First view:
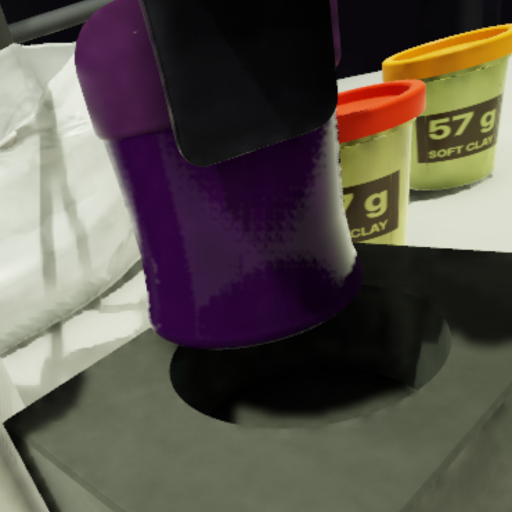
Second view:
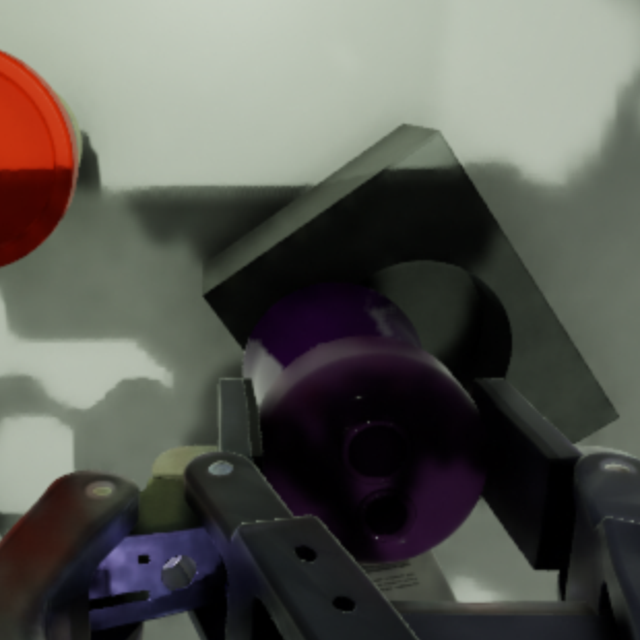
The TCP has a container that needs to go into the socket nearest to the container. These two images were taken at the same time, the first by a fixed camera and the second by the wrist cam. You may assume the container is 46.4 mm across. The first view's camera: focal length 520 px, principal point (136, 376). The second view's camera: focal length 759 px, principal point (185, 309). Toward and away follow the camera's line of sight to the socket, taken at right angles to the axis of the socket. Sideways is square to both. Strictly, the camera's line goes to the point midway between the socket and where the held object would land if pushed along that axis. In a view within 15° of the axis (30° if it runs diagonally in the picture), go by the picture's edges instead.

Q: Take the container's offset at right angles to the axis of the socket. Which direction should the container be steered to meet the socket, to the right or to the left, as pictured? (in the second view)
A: It should be steered to the right.
